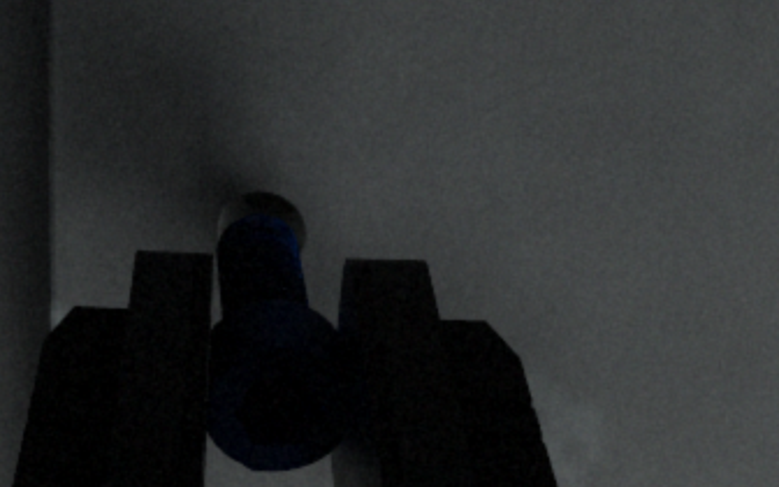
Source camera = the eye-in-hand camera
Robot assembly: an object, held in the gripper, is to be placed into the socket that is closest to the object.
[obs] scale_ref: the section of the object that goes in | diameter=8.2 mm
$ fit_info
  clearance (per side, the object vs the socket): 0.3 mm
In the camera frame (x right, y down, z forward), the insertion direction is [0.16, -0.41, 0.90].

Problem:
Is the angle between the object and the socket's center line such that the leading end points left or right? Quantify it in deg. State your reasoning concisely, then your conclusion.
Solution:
Leading end at [257, 248]
20 mm back along its center line: [271, 358]
If it were straight, that would be at [232, 349]
The difference has a component of 39.7 px right
At about 11.26 px/mm, that's 39.7 / 11.26 = 3.5 mm
Its back end leans asin(3.5 / 20) = 10° that way, so its leading end points left
=> 10 degrees left

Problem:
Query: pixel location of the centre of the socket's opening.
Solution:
[261, 232]

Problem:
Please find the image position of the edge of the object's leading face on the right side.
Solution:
[297, 255]

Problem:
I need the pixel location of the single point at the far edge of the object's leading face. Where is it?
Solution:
[248, 284]

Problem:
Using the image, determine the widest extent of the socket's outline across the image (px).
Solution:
86

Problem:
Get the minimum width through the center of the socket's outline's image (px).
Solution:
76

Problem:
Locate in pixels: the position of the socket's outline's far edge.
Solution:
[252, 269]

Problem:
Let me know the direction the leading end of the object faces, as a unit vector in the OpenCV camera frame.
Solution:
[-0.02, -0.45, 0.89]

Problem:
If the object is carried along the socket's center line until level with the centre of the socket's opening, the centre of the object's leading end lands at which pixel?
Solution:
[261, 228]
